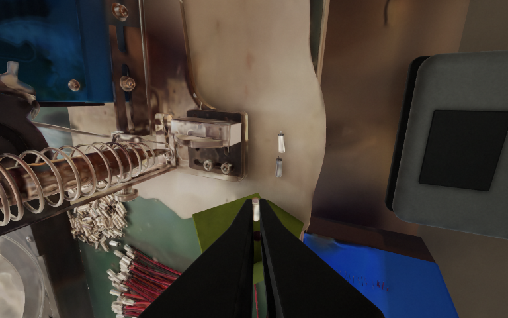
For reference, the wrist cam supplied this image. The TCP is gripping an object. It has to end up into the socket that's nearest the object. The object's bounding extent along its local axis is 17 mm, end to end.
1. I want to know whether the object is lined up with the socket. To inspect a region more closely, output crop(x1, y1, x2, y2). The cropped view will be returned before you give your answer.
crop(210, 170, 310, 270)
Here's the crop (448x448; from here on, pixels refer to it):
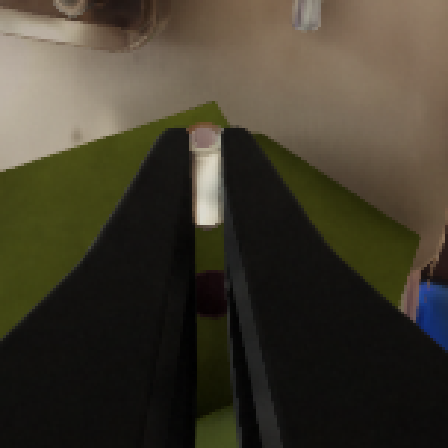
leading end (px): [207, 228]
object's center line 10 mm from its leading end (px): [205, 175]
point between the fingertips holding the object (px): [206, 168]
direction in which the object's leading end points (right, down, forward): [0.04, 0.78, 0.63]
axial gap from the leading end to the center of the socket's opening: 10.8 mm
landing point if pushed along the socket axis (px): [209, 281]
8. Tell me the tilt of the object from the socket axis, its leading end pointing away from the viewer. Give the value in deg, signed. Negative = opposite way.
2
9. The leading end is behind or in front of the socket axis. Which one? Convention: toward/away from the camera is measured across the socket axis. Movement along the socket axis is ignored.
behind
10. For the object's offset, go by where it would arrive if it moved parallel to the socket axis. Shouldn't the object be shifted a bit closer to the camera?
Yes
